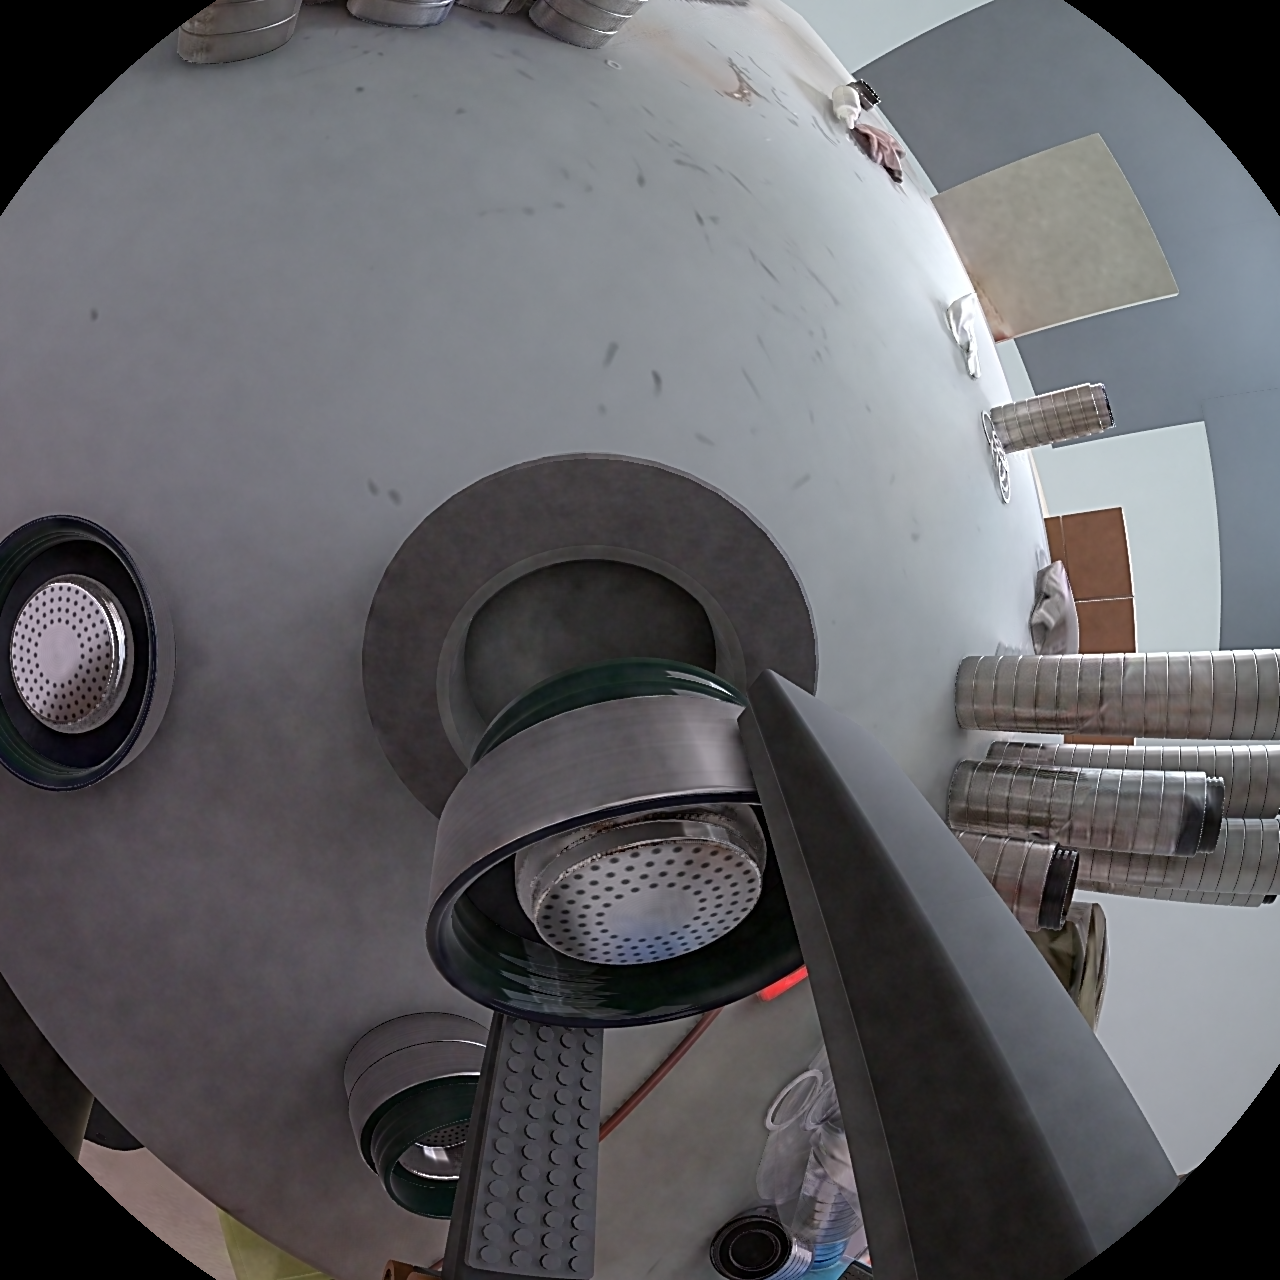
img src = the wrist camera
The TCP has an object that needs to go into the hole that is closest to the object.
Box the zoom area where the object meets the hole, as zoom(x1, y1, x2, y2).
zoom(370, 450, 930, 1010)
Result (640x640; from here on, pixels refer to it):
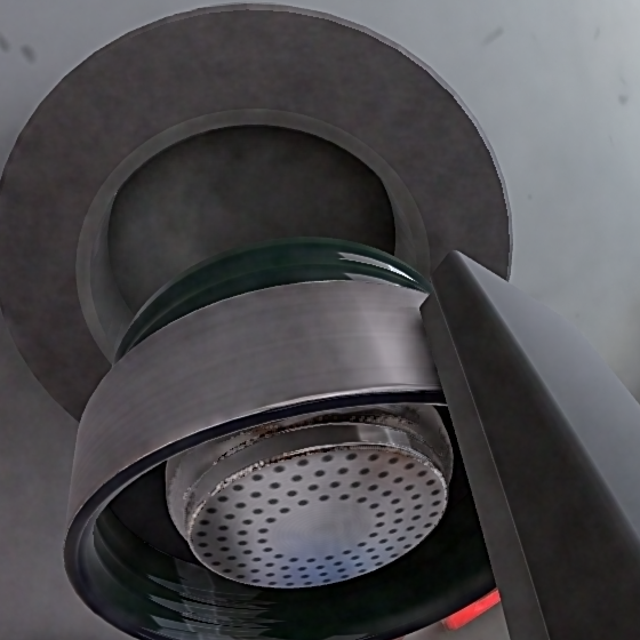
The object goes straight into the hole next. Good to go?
No. Swing the object's rear end 3° left and 8° to the near side, pivoting on its leading end. Move the object 4.6 mm left and 11.4 mm to the near side. Then slide it straight in.
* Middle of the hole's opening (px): (254, 289)
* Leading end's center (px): (289, 384)
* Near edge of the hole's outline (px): (238, 125)
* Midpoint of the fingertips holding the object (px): (326, 457)
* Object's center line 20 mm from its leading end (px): (309, 475)
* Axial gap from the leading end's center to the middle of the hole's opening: 14.8 mm
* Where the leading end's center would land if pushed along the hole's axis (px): (283, 338)
